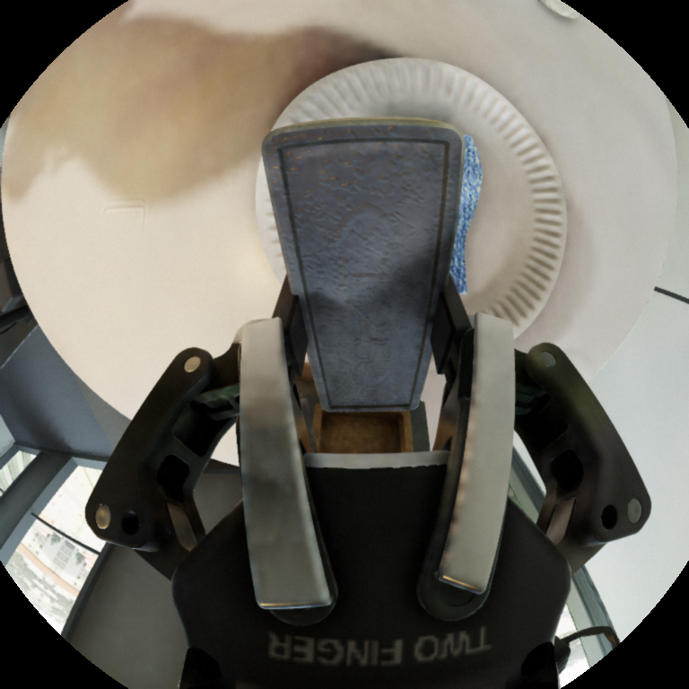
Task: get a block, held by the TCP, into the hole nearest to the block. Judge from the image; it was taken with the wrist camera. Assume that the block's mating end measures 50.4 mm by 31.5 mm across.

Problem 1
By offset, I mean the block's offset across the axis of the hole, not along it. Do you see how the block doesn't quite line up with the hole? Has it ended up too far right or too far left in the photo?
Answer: It's ended up too far left.

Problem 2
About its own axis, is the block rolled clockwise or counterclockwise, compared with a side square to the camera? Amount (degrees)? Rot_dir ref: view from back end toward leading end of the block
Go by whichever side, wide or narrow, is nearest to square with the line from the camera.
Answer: Counterclockwise, 1°

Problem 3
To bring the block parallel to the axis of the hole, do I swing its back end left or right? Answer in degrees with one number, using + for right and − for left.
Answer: 10

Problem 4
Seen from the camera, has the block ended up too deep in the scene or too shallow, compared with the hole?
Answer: Too deep

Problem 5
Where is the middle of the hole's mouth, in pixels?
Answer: (363, 434)

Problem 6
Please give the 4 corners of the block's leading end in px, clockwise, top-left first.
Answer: (329, 367), (408, 364), (414, 411), (325, 413)

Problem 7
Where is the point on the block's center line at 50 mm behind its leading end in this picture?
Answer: (369, 321)

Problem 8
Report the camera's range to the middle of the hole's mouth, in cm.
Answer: 16.9 cm

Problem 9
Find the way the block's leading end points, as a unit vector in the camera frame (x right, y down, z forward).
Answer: [0.07, 0.67, 0.74]

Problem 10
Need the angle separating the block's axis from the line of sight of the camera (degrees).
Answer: 33°

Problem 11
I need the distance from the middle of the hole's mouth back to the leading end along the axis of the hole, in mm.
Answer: 24.3 mm

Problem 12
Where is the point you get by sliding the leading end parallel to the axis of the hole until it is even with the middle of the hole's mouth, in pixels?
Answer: (363, 408)

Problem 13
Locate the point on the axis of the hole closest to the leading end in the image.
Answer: (370, 416)
